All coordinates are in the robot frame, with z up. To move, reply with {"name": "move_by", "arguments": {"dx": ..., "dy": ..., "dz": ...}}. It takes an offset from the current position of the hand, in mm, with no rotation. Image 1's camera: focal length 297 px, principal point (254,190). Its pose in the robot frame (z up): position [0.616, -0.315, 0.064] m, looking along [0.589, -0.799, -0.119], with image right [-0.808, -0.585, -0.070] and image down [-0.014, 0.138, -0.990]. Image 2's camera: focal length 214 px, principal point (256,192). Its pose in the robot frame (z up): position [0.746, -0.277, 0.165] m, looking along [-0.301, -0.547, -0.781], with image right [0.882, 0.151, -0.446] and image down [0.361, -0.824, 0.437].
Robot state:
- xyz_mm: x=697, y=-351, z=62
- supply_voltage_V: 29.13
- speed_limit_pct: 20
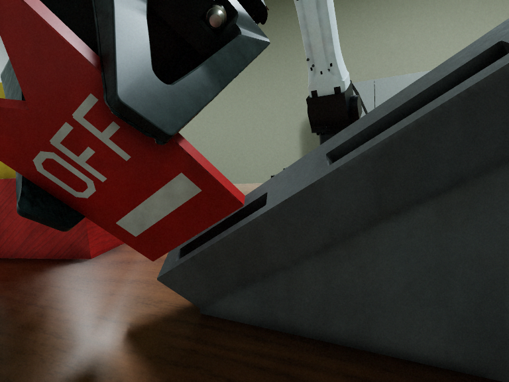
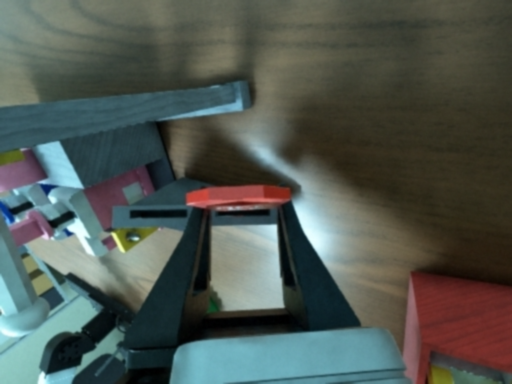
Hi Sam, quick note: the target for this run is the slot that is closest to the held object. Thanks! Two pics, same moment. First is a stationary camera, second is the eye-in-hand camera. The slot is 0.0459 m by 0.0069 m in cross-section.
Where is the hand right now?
x=697, y=-351, z=62

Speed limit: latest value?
20%
